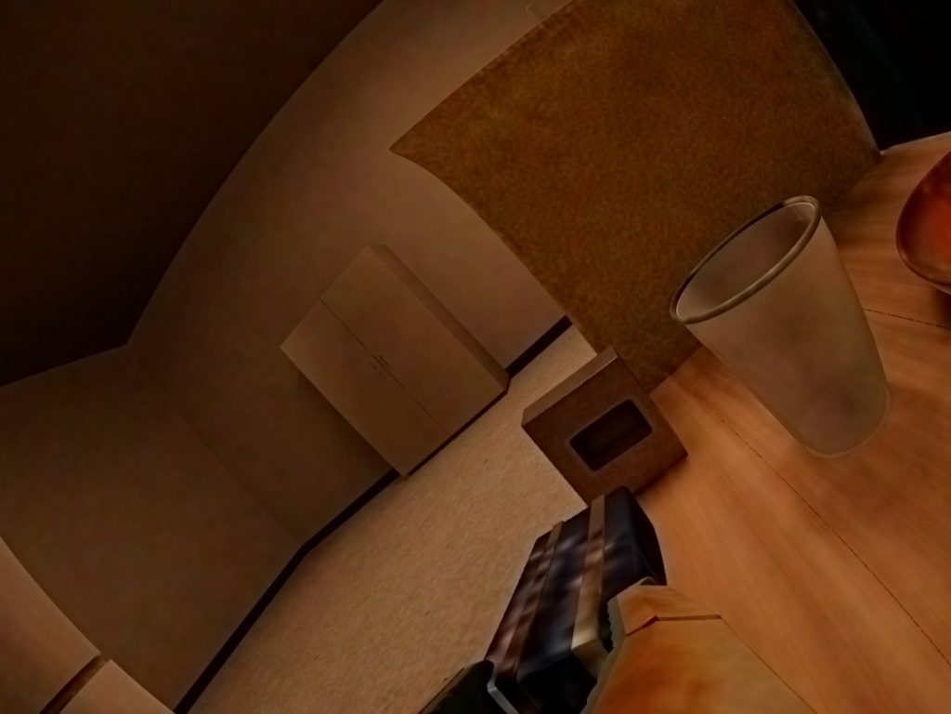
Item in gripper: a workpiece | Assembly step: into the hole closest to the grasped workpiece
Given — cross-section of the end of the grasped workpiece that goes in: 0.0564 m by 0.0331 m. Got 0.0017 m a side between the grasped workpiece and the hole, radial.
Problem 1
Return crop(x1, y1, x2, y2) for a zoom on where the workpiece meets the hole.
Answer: crop(230, 174, 770, 714)
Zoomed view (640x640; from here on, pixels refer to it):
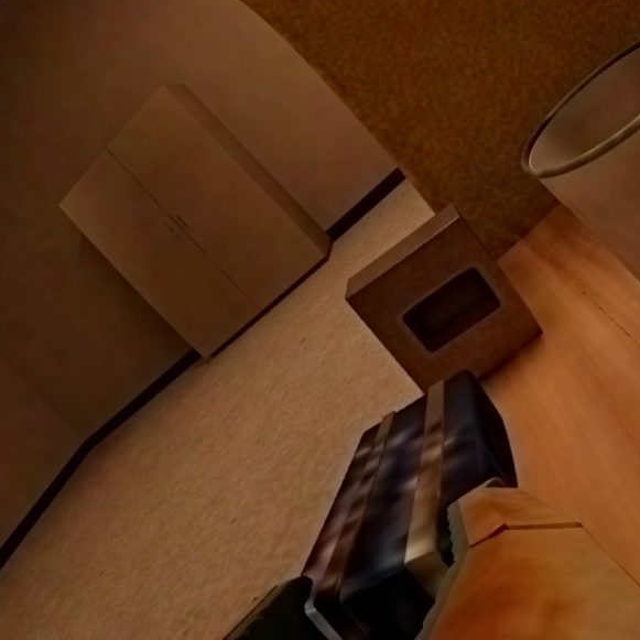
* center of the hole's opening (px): (451, 310)
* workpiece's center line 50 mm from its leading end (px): (428, 472)
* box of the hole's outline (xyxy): [399, 264, 502, 354]
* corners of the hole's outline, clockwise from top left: (399, 316), (472, 264), (502, 304), (430, 354)
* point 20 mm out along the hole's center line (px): (454, 323)
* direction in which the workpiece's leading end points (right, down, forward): [0.26, 0.02, 0.97]
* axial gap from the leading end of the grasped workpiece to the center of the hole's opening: 138.7 mm
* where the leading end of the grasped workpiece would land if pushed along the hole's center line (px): (418, 305)
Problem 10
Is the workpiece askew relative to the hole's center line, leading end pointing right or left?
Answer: right
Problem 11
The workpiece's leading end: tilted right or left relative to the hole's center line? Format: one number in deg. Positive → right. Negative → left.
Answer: +2.2
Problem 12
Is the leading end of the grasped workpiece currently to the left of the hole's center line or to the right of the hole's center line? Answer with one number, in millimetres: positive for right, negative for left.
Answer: -20.8
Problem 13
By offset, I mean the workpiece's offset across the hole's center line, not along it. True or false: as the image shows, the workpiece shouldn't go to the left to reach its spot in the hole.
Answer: True
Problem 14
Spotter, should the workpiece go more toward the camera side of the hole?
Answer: No
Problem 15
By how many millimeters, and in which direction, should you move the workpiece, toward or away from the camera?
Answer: 8.9 mm away from the camera
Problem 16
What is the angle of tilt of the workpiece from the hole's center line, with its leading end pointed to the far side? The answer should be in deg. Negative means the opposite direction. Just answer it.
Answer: +16.1
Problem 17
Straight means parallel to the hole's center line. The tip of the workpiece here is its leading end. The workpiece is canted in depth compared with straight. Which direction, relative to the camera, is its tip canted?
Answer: Away from the camera
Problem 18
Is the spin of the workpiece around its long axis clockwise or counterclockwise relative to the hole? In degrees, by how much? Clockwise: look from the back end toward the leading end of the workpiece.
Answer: clockwise, 1.2°
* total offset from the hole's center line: 22.6 mm
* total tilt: 16.2°
